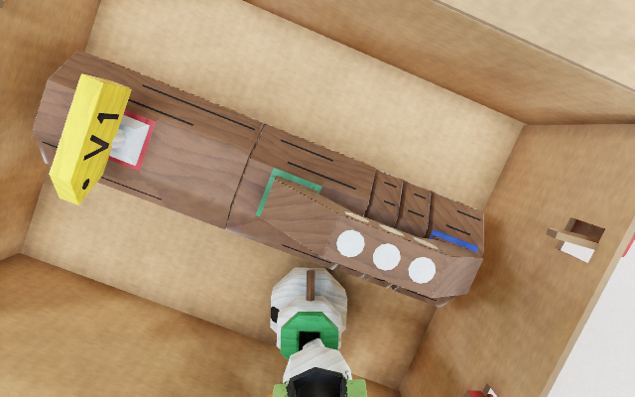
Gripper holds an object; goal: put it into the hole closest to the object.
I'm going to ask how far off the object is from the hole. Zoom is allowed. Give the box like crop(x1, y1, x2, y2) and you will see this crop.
crop(260, 280, 360, 380)
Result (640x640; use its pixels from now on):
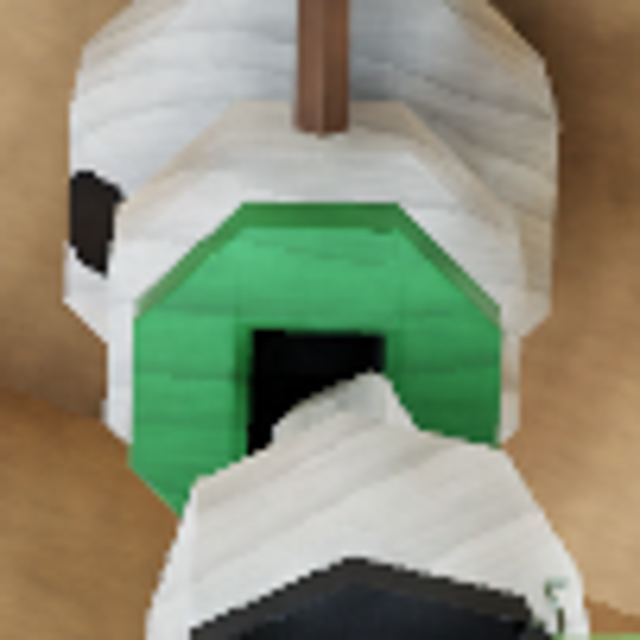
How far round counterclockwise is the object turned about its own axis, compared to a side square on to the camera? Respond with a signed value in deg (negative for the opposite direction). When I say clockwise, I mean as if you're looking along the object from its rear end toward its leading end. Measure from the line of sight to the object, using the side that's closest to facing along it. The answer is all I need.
25
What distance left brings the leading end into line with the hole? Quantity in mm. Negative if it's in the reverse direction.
3
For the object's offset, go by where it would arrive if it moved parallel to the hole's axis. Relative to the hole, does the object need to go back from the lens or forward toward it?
Back from the lens, 1 mm.
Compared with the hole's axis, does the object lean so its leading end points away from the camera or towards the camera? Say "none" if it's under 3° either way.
towards
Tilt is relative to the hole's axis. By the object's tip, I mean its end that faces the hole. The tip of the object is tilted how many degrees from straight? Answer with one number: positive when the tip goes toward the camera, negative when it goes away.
+9°
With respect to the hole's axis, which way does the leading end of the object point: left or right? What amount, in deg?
0°
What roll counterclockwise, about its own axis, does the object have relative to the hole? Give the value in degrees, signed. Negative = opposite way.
30
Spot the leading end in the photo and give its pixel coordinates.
x=354, y=416
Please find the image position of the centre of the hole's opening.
x=316, y=402
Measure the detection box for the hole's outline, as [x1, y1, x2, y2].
[237, 329, 395, 474]
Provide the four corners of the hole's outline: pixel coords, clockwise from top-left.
x=242, y=329, x=395, y=332, x=389, y=474, x=237, y=472
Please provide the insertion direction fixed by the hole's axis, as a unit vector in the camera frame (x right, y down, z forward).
[-0.03, -0.16, 0.99]
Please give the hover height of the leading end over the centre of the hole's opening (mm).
4
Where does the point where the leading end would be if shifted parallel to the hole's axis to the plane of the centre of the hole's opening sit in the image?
x=353, y=389
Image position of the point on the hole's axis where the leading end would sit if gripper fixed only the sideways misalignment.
x=316, y=428
